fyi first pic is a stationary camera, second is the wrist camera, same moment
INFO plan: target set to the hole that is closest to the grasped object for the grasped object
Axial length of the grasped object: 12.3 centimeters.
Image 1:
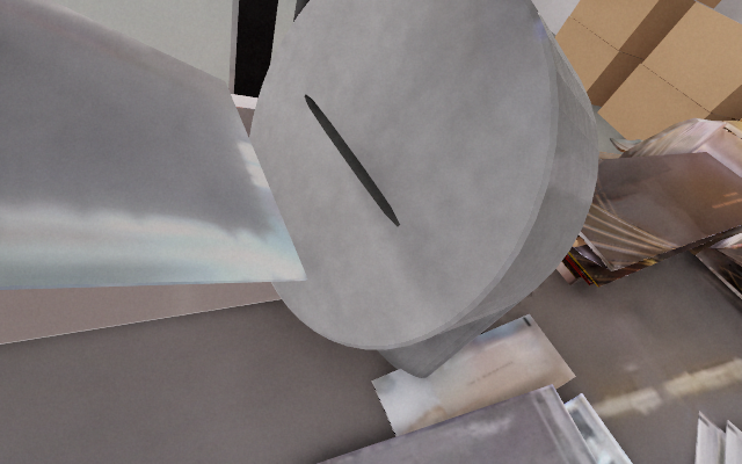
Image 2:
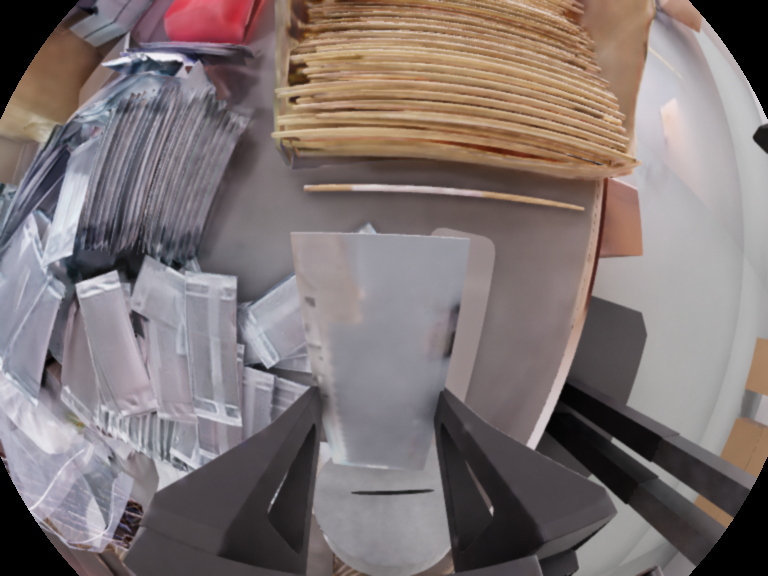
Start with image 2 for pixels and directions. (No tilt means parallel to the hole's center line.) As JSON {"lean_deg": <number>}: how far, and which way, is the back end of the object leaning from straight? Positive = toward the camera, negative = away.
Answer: {"lean_deg": 6.1}

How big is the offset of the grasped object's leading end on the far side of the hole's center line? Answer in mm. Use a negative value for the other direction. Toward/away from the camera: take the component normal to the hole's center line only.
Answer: 1.9

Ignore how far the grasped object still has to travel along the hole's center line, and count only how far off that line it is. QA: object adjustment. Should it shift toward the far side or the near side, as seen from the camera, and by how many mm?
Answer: Near side, 1.9 mm
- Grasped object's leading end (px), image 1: (259, 166)
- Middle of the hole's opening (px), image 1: (346, 152)
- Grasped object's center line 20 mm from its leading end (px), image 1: (138, 132)
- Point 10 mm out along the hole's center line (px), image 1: (314, 144)
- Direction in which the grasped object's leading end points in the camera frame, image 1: [0.59, 0.09, 0.81]
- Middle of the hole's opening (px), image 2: (392, 492)
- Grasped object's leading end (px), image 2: (378, 467)
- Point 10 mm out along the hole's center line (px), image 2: (393, 485)
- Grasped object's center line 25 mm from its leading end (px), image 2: (378, 445)
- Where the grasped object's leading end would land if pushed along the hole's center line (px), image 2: (378, 489)
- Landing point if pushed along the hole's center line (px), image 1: (357, 183)

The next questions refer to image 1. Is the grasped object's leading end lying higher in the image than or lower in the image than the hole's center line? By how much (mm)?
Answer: 6.7 mm lower

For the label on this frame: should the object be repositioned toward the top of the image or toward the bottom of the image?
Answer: Top
